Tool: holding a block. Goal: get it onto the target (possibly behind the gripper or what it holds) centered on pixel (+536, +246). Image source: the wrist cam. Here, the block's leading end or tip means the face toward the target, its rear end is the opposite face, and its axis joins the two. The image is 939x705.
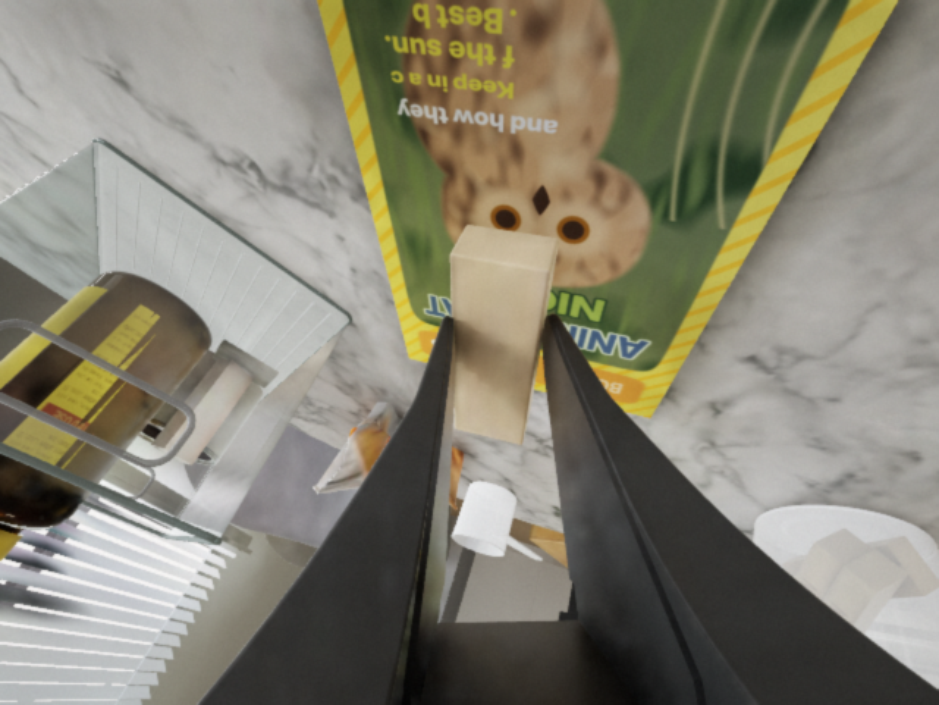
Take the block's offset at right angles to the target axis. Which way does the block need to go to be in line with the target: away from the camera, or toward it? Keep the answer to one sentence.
It needs to go toward the camera.

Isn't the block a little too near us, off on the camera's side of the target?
No

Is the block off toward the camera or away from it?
away

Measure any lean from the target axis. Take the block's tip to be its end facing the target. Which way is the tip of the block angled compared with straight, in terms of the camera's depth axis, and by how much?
Away from the camera, 9.1°

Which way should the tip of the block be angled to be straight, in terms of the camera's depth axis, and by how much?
Toward the camera, 9.1°
